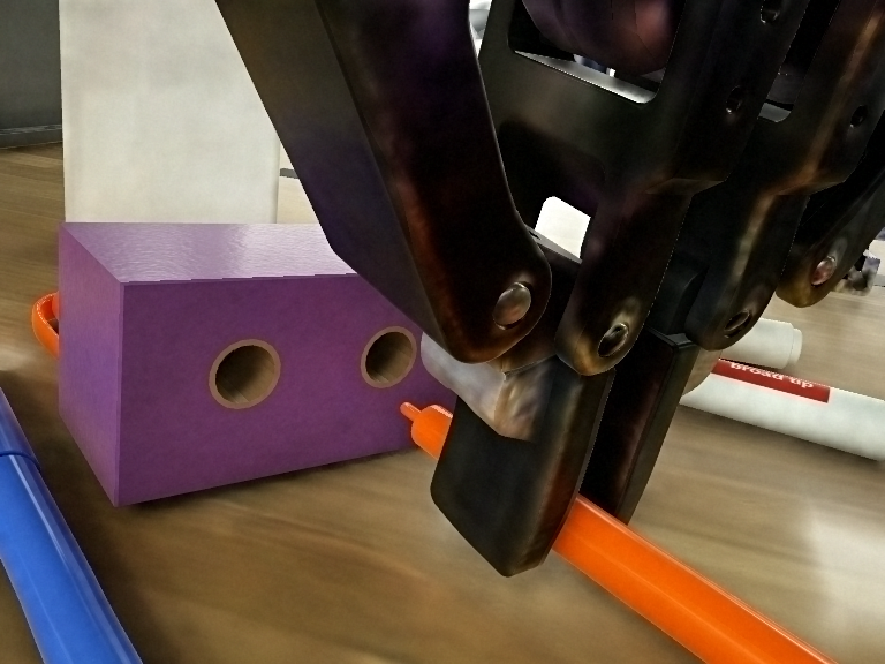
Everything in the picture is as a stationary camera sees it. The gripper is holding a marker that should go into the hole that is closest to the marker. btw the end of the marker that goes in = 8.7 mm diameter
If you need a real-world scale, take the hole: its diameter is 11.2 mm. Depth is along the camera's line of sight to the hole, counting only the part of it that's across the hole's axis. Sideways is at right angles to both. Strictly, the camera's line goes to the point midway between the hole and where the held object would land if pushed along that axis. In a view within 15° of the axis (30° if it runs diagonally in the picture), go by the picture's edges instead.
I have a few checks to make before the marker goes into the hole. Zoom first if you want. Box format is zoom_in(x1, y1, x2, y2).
zoom_in(270, 300, 500, 530)
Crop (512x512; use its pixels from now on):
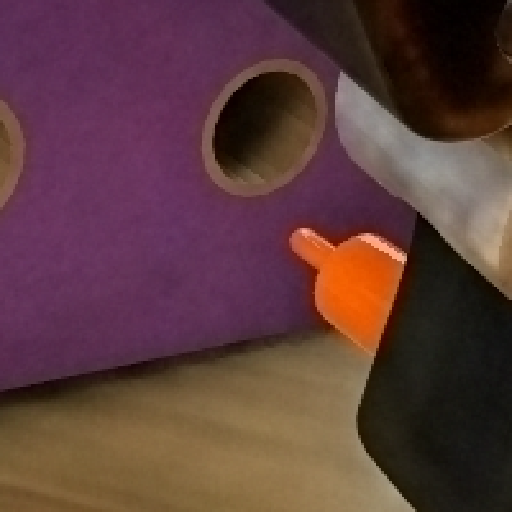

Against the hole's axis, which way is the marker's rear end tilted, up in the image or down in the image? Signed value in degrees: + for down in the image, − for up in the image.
-1

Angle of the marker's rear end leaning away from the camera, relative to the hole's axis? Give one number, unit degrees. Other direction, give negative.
-1

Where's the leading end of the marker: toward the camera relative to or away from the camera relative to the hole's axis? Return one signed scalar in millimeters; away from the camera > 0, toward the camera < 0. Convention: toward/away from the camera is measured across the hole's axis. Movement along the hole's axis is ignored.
6.0

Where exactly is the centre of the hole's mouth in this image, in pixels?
(265, 128)

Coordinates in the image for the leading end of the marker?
(296, 236)

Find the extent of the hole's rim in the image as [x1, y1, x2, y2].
[213, 70, 316, 185]

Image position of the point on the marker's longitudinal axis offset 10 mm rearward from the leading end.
(361, 281)

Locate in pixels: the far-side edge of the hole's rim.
(302, 155)

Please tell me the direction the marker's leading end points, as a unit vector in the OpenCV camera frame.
[-0.60, -0.33, 0.73]

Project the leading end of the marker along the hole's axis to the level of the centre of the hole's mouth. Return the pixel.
(265, 213)

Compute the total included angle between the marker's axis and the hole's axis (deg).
1
